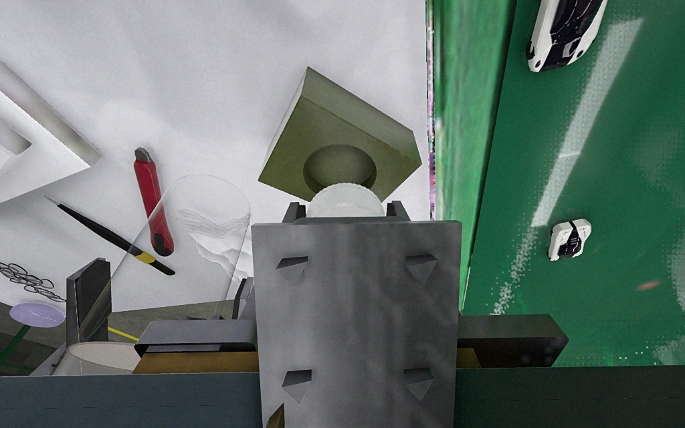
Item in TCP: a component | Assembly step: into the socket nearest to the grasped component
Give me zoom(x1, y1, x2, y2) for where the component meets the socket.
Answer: zoom(280, 120, 430, 270)
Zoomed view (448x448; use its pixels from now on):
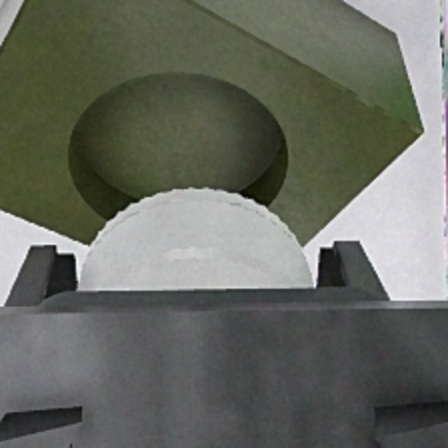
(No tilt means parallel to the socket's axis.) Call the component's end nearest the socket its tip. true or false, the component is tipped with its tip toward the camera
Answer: false
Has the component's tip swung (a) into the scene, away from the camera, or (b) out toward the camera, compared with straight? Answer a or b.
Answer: a
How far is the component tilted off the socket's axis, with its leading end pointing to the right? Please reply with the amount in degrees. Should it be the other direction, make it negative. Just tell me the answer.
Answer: -1
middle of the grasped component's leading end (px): (195, 287)
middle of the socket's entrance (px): (178, 165)
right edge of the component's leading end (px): (308, 288)
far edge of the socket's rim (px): (177, 241)
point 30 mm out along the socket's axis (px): (174, 281)
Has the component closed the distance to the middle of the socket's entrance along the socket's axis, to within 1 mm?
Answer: no
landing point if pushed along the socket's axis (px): (195, 168)
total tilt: 14 deg
